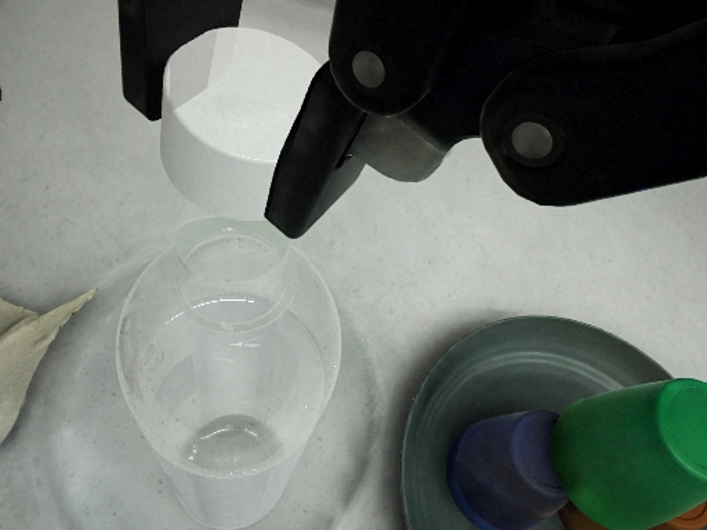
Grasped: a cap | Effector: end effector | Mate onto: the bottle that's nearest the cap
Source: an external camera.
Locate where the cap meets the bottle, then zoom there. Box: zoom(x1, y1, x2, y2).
zoom(60, 50, 410, 400)
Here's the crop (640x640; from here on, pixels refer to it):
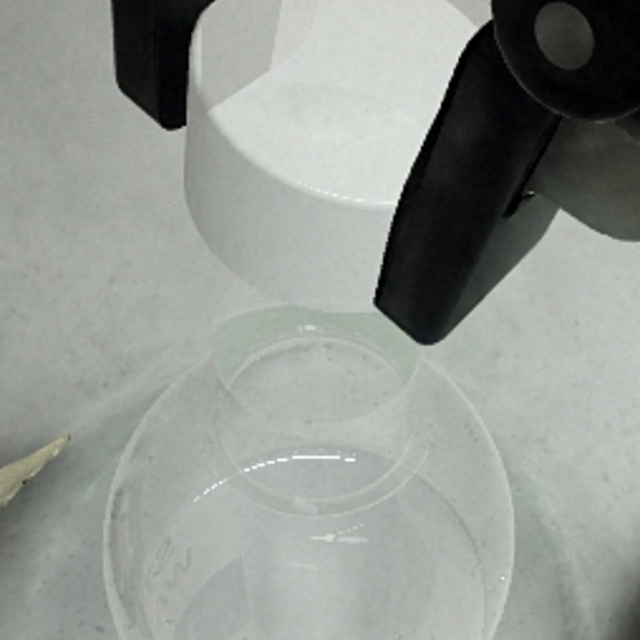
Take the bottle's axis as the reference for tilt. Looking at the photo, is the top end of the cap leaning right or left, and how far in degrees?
Right, 7°
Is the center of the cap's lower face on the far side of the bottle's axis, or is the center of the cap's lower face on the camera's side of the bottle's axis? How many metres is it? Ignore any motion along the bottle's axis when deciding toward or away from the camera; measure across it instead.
Far side, 0.0017 m
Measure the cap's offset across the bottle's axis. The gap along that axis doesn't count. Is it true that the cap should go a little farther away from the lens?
No
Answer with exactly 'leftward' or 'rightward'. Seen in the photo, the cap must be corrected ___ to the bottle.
leftward
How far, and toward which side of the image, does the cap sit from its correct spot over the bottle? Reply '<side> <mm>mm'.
right 1.2mm
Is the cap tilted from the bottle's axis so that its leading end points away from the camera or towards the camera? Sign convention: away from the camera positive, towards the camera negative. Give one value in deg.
+3
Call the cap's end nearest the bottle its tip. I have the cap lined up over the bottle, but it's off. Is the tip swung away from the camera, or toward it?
Away from the camera.
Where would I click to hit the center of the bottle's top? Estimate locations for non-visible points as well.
(318, 402)
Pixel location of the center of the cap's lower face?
(332, 192)
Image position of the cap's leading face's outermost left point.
(184, 171)
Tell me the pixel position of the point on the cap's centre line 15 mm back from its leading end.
(356, 93)
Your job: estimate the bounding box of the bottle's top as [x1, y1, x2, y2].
[193, 303, 436, 511]
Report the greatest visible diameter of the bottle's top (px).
244 px
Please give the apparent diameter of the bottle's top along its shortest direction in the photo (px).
206 px
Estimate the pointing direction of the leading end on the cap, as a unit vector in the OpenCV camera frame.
[-0.31, 0.45, 0.84]
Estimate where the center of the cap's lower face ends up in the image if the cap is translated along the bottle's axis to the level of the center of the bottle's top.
(327, 391)
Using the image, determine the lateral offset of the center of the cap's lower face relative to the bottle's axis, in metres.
0.0021 m
